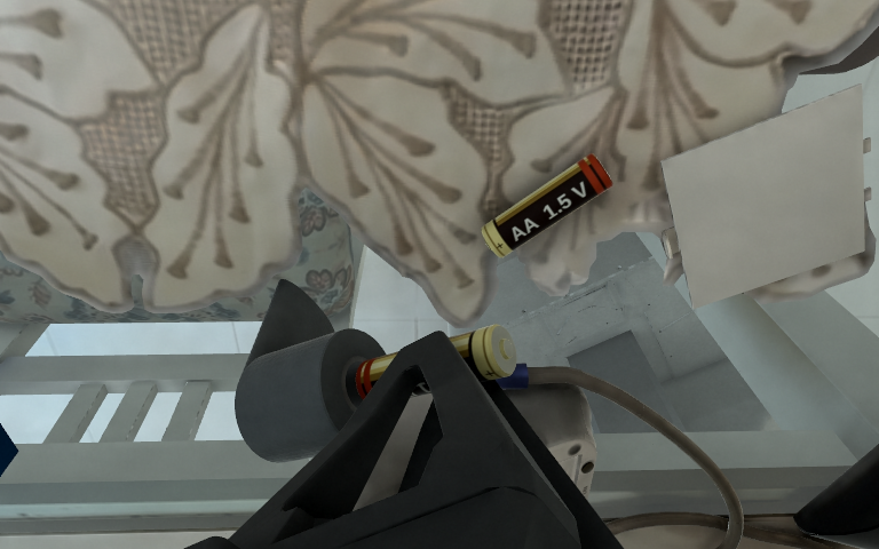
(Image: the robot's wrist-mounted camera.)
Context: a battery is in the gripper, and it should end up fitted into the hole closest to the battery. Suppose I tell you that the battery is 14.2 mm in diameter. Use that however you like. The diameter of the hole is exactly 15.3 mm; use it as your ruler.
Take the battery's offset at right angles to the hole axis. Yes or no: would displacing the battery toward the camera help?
Yes

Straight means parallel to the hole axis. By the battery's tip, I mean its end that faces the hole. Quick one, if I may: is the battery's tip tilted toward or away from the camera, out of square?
Away

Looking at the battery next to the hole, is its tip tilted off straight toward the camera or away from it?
Its tip is tilted off away from the camera.

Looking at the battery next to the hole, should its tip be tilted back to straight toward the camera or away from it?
Its tip should be tilted back toward the camera.
